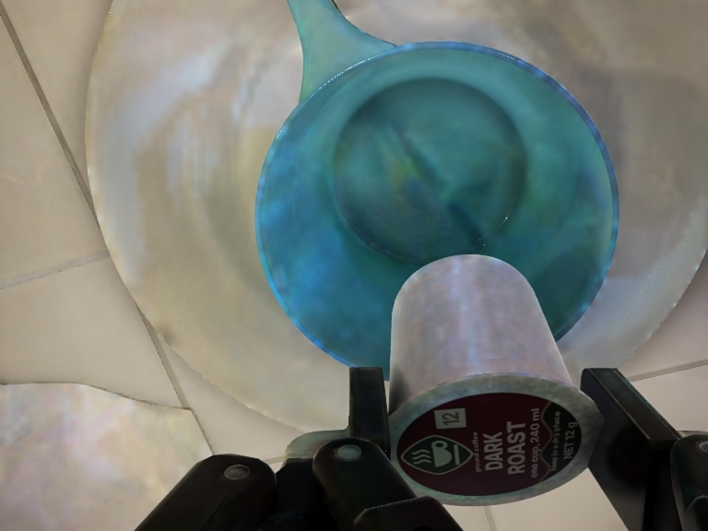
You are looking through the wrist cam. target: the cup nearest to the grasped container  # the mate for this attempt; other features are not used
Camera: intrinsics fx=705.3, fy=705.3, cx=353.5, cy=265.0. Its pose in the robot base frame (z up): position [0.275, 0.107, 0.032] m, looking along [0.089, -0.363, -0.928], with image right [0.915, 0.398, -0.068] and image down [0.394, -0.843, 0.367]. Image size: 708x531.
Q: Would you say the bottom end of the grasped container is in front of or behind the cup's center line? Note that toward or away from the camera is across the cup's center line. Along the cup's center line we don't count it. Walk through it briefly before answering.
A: Leading end at (461, 300), cup at (433, 230)
Gap along the axis ≈ 7.7 mm
Pushed straight in, it lands at (459, 288)
Its miss has a component of 61.2 px away from the viewer
Scale that way ≈ 3.39 px/mm
Offset = 61.2 / 3.39 = 18.1 mm
So: behind
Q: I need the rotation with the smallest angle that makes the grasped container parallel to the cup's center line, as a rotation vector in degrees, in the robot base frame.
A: [-17, -13, 0]
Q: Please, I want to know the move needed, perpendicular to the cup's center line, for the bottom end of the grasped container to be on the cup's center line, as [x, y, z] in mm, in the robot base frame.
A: [-14.0, 12.3, 0.0]
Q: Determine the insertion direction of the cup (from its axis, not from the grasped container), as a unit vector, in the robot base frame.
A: [0.00, 0.00, -1.00]
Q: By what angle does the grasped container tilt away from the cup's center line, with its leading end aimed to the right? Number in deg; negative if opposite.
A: -1
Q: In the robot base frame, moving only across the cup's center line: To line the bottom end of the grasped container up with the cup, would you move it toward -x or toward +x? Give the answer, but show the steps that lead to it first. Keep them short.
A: Move to the right ≈ -4.7 mm, along [0.83, 0.56, 0.00]
Move away from the viewer ≈ -18.0 mm, along [0.56, -0.83, 0.00]
x: -4.7 × 0.83 + -18.0 × 0.56 = -14.0 mm
So: -x
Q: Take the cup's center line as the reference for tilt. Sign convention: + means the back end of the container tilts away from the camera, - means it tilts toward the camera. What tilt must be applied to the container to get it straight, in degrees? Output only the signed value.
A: -21
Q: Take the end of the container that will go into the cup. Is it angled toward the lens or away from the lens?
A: Toward the lens
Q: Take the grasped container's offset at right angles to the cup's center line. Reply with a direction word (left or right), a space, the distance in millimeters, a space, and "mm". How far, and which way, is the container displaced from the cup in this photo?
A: right 4.7 mm
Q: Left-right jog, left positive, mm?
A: 4.7 mm
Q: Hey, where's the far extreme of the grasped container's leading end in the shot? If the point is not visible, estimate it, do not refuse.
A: (466, 343)
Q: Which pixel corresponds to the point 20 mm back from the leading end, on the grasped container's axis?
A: (471, 357)
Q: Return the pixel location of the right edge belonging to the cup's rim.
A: (612, 203)
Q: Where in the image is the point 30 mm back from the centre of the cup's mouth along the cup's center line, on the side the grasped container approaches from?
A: (437, 272)
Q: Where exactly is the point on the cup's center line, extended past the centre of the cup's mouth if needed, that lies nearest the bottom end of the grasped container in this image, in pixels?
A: (434, 240)
